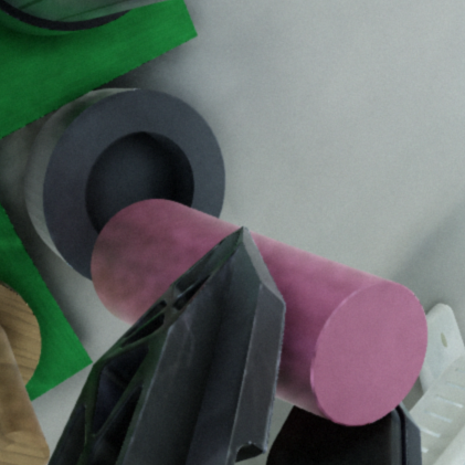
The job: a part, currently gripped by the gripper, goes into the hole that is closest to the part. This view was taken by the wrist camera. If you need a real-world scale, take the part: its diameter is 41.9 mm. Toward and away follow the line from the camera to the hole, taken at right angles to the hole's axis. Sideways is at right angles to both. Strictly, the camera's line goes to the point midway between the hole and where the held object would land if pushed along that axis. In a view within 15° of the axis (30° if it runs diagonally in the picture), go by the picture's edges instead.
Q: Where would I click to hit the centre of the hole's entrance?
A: (142, 192)
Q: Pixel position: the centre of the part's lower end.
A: (155, 264)
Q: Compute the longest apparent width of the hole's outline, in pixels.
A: 121
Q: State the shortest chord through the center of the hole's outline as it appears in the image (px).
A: 107
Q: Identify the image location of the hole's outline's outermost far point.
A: (187, 215)
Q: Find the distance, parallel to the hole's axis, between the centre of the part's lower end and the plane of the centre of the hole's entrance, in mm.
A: 33 mm
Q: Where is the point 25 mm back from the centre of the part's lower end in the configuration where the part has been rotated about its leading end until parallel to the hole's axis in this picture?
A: (198, 289)
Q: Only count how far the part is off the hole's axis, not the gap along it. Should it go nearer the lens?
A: No
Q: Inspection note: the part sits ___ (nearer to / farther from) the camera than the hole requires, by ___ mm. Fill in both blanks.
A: Nearer to, 2 mm
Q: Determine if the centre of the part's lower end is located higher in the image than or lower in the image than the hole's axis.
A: Lower
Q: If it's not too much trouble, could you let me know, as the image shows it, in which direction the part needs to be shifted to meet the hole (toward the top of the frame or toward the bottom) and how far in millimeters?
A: Toward the top of the frame, 20 mm
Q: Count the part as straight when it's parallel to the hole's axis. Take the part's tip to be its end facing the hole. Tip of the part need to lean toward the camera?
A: Yes
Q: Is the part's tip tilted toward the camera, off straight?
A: No.
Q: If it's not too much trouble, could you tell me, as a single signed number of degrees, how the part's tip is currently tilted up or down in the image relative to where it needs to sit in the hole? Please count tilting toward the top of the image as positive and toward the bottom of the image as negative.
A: -3°
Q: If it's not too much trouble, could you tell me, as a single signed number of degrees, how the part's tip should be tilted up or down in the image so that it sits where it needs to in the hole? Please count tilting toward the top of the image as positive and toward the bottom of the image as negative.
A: +3°
